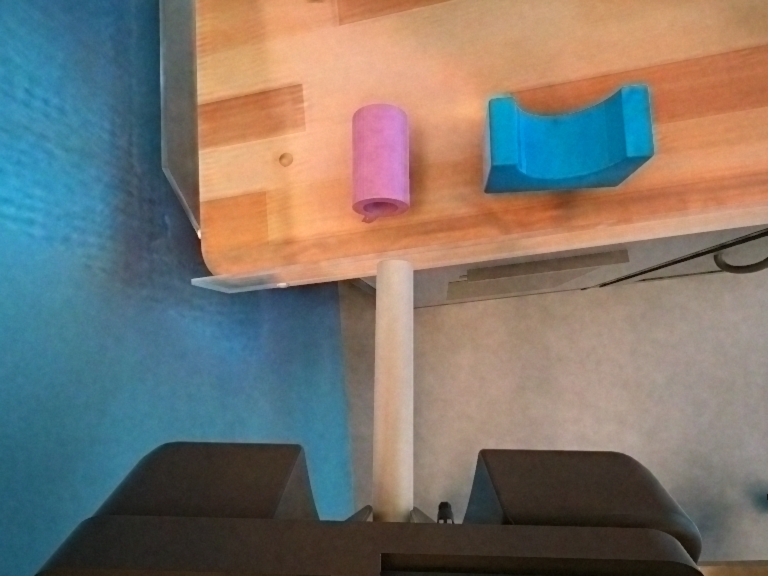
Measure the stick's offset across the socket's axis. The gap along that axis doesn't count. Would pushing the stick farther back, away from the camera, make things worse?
No
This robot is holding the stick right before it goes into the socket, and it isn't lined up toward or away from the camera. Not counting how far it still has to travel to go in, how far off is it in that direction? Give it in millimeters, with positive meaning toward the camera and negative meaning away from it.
+12.0 mm
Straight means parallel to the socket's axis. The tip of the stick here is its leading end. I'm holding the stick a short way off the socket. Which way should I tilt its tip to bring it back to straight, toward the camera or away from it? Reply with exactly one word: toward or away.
toward
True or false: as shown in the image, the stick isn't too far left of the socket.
True
